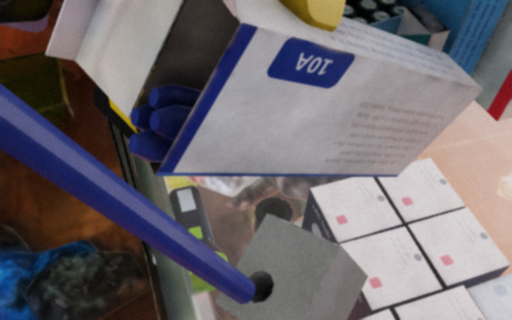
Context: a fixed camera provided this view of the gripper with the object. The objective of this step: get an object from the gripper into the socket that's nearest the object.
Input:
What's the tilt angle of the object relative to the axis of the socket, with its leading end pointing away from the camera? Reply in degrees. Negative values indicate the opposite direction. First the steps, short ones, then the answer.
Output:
If it were straight, the object would be seen about 32° from end-on
It's seen about 38° from end-on
Its rear end leans 38 - 32 = 6° away from the camera, so its leading end points towards the camera
So: -6
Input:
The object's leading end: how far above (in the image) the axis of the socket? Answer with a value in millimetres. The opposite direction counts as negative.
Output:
-3.8
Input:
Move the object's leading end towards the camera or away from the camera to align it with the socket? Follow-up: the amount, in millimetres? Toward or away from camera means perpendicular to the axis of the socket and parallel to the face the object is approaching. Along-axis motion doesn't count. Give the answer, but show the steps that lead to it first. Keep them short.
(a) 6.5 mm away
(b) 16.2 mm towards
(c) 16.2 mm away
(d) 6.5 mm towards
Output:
Leading end at (244, 291), socket at (259, 286)
Gap along the axis ≈ 16.6 mm
Pushed straight in, it lands at (267, 305)
Its miss has a component of 16.6 px towards the camera
Scale that way ≈ 2.56 px/mm
Offset = 16.6 / 2.56 = 6.5 mm
So: a
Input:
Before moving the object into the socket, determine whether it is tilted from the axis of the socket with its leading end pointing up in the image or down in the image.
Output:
down
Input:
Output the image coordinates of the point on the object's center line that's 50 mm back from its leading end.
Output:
(137, 215)
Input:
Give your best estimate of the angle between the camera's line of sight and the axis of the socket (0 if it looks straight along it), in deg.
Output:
31 deg
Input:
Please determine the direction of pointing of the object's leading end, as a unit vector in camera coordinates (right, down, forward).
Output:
[0.49, 0.55, 0.67]
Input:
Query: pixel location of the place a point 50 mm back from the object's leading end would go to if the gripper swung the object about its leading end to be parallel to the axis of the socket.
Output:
(143, 232)
